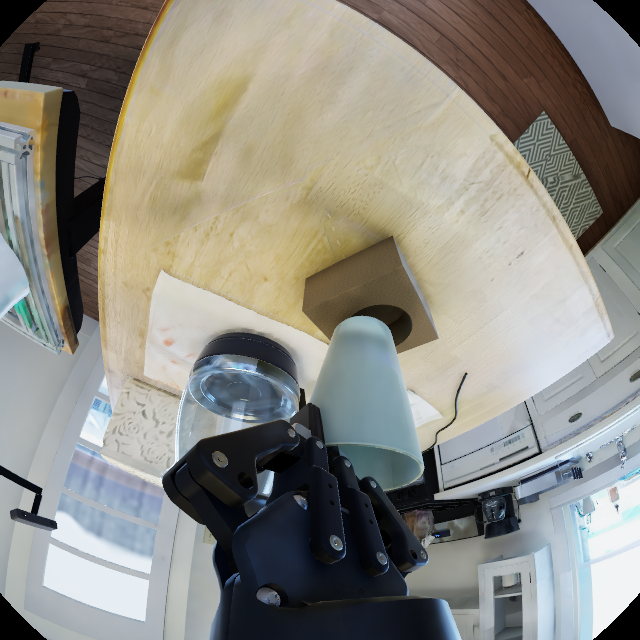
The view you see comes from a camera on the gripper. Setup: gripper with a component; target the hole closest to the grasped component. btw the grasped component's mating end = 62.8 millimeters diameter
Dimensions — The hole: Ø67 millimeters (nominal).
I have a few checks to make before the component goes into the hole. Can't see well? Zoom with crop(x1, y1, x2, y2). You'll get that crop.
crop(200, 270, 520, 590)
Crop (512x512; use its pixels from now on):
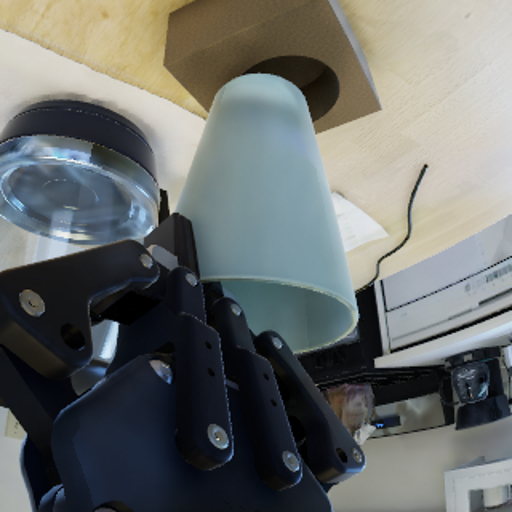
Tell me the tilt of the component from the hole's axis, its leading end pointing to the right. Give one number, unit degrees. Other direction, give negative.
4
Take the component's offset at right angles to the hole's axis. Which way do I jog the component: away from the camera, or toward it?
away
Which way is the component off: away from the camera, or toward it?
toward
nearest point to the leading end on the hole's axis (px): x=289, y=118
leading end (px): x=259, y=109
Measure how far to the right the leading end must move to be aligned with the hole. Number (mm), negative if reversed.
17
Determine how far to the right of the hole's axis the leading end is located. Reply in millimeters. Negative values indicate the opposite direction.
-17
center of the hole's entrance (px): x=286, y=95
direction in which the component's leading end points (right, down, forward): [0.13, -0.63, 0.77]
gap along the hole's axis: 18 mm
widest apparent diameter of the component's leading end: 95 px
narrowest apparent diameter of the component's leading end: 70 px
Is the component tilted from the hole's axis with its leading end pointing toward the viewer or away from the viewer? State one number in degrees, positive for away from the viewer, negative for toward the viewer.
7
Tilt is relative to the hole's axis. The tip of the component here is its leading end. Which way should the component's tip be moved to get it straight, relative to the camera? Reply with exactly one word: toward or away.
toward
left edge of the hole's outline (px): x=232, y=101
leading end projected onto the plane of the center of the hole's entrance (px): x=257, y=86
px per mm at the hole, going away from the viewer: 1.1
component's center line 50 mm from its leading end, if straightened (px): x=265, y=185
